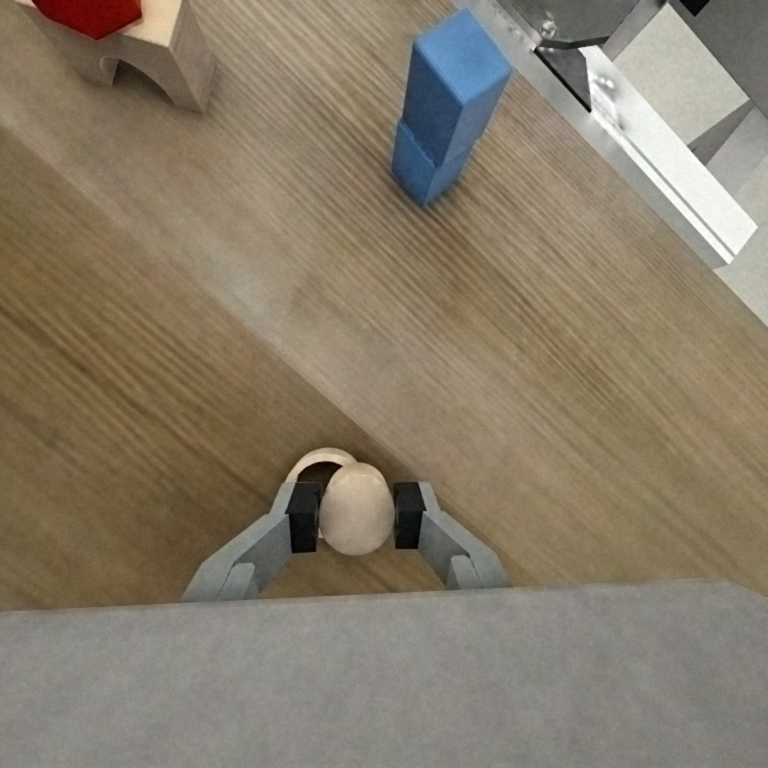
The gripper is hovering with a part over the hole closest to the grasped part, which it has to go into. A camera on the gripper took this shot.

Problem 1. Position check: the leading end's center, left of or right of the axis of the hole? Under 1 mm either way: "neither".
Right
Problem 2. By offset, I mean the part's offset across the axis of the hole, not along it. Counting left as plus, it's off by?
-15.6 mm
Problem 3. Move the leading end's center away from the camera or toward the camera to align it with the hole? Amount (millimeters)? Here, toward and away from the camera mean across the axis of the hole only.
Away, 3.8 mm
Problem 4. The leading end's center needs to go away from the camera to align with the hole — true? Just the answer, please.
Yes
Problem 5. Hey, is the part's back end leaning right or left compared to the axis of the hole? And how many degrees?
Left, 1°
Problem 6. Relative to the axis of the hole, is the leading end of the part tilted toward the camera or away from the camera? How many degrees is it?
Away, 6°
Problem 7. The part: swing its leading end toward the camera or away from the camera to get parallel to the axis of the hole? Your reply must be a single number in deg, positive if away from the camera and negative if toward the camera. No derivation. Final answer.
-6
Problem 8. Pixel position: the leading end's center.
(357, 493)
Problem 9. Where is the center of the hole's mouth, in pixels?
(324, 495)
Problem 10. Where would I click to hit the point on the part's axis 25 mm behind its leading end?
(357, 511)
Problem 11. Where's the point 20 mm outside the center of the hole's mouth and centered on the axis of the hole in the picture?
(318, 515)
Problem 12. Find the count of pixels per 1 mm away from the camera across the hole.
2.1
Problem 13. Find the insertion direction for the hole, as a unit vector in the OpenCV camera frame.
[-0.11, 0.03, 0.99]
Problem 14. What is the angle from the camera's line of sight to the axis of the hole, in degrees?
22°
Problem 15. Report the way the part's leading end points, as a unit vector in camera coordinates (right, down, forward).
[-0.10, 0.13, 0.99]
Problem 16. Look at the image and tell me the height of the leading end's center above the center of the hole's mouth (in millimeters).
2.3 mm
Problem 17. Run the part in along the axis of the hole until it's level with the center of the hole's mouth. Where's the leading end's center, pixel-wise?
(357, 491)
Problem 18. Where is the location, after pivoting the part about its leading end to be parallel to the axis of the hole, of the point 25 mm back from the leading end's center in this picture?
(357, 518)
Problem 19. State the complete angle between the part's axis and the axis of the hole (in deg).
6°
